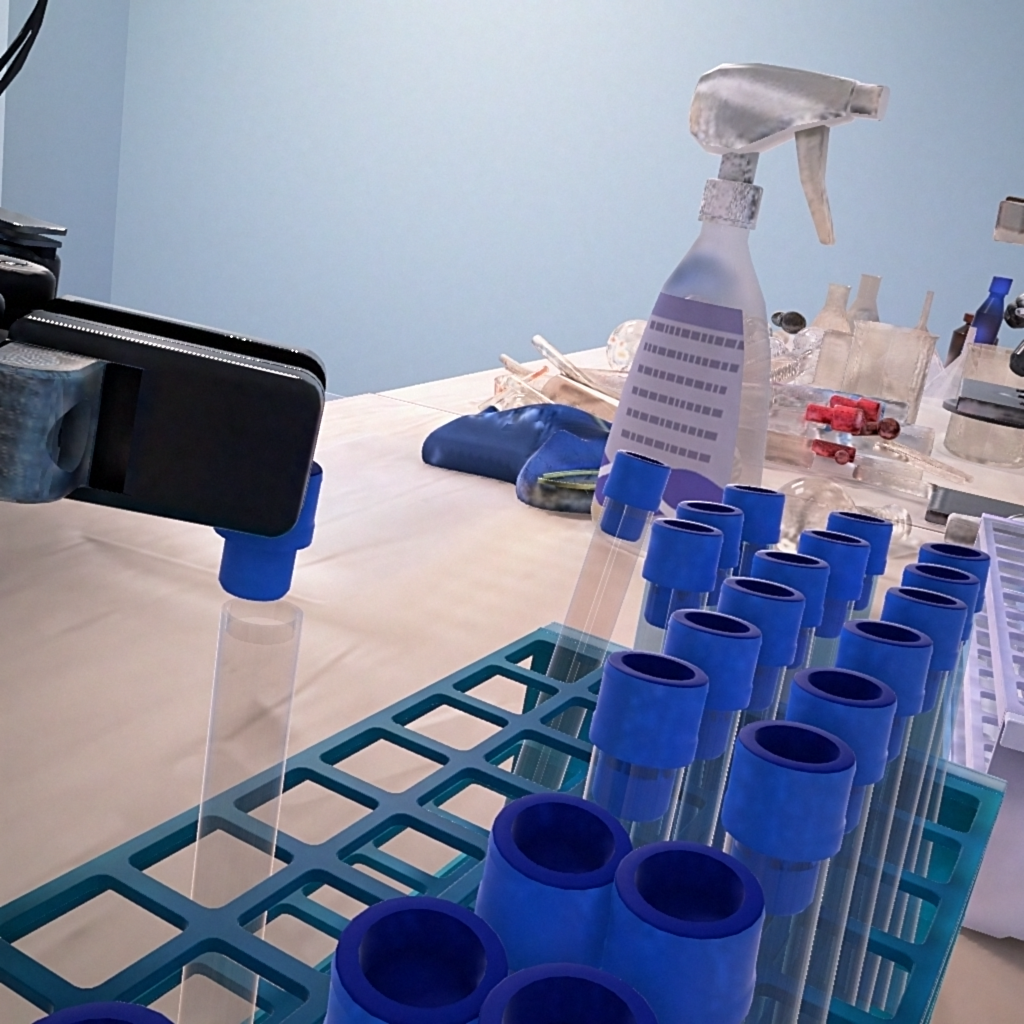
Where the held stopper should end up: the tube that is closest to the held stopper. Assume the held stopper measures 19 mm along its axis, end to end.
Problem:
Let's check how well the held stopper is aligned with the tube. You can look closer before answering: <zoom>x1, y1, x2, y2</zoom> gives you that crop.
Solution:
<zoom>150, 480, 350, 680</zoom>
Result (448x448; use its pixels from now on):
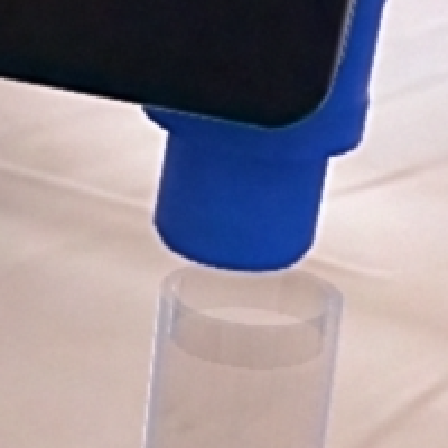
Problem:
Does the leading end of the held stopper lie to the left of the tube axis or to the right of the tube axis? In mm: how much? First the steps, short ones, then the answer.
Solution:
Leading end at [231, 244], tube at [252, 295]
Gap along the axis ≈ 4.6 mm
Pushed straight in, it lands at [224, 312]
Its miss has a component of 26.4 px to the left
Scale that way ≈ 16.03 px/mm
Offset = 26.4 / 16.03 = 1.6 mm
Final answer: left, 1.6 mm
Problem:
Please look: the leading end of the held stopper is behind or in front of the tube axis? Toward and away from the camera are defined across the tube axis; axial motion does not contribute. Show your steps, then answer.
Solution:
Leading end at [231, 244], tube at [252, 295]
Gap along the axis ≈ 4.6 mm
Pushed straight in, it lands at [224, 312]
Its miss has a component of 20.0 px toward the viewer
Scale that way ≈ 5.95 px/mm
Offset = 20.0 / 5.95 = 3.4 mm
Final answer: in front
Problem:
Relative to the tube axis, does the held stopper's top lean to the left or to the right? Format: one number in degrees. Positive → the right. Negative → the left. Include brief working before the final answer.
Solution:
Leading end at [231, 244]
10 mm back along its center line: [257, 94]
If it were straight, that would be at [247, 93]
The difference has a component of 10.3 px to the right
At about 16.59 px/mm, that's 10.3 / 16.59 = 0.6 mm
Its top leans asin(0.6 / 10) = 3° that way, so its leading end points to the left
Final answer: +3
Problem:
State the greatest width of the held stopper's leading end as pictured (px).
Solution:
163 px
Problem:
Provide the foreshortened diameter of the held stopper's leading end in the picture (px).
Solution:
57 px
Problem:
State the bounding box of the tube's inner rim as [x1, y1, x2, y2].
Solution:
[174, 266, 329, 325]
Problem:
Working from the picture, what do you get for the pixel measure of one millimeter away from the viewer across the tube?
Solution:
5.8
